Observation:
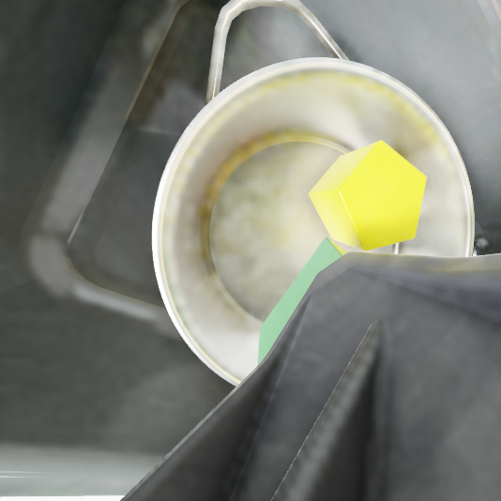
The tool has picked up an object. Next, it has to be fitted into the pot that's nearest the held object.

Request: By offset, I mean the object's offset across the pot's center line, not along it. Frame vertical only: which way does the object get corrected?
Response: Toward the top

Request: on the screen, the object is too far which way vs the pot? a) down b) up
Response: a

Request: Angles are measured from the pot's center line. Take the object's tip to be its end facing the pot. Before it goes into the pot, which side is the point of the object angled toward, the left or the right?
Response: It's angled toward the right.

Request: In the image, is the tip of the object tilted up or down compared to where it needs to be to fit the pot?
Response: up

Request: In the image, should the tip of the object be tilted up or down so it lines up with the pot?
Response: down
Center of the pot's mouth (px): (355, 267)
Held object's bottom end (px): (322, 302)
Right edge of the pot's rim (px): (468, 254)
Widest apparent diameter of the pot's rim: 332 px
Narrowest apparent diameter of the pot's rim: 303 px
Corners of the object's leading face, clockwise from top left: (325, 235), (382, 278), (320, 356), (258, 328)
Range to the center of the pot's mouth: 9.8 cm
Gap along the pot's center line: 4.2 mm
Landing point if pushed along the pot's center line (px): (319, 298)
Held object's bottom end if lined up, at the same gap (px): (360, 269)
